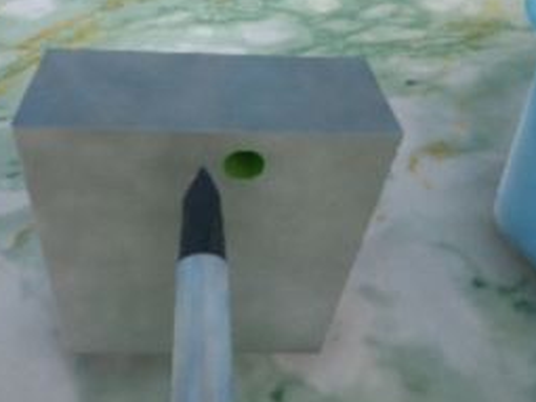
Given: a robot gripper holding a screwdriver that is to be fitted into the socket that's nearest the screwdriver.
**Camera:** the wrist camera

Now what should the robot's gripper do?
Move the screwdriver 6.3 mm right and 6.4 mm farther from the camera. Then guide it straight in.
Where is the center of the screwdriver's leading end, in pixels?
(202, 168)
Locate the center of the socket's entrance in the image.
(244, 165)
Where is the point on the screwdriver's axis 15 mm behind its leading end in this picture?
(202, 267)
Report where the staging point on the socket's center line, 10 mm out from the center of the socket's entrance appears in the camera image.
(249, 217)
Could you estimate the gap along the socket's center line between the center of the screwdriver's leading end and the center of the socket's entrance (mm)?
6.1
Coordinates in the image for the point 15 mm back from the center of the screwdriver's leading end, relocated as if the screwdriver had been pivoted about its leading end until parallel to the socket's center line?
(203, 265)
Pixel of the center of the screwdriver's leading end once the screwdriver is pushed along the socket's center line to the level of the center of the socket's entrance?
(202, 138)
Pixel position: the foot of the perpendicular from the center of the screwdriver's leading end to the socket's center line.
(247, 195)
